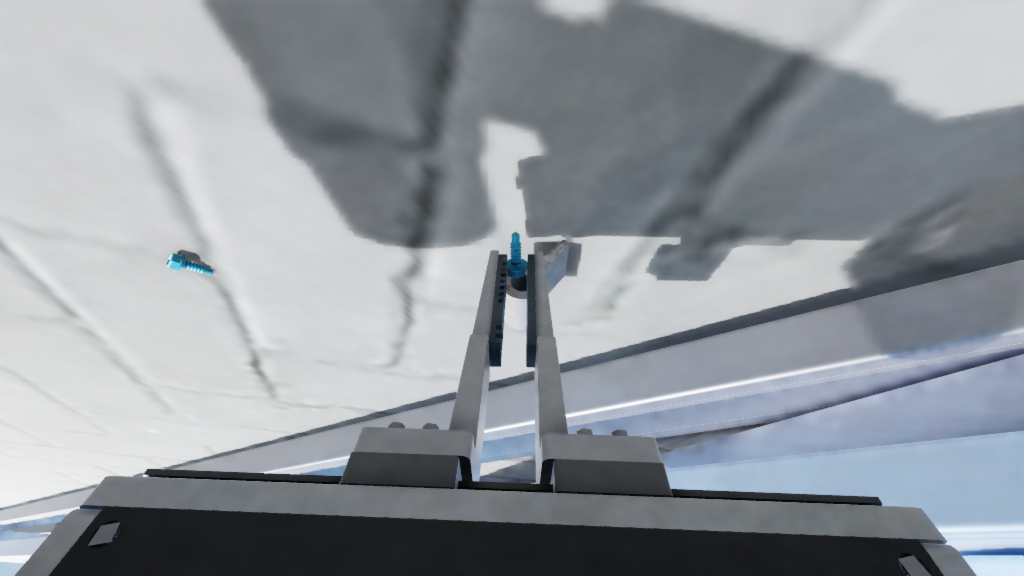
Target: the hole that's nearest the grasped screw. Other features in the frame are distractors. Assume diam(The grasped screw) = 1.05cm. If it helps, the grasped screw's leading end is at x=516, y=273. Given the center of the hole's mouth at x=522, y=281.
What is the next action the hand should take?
Swing the grasped screw's rear end 17° toward the camera, pivoting on its leading end. Move the grasped screw 2.9 mm right and 0.6 mm away from the camera. Then guide it straight in.
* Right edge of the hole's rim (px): x=535, y=281
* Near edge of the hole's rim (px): x=522, y=291
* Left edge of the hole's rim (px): x=510, y=281
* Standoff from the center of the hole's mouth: 6.3 mm
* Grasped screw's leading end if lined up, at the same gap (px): x=522, y=272
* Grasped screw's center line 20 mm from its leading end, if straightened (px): x=515, y=241
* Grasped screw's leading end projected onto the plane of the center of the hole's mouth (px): x=516, y=282
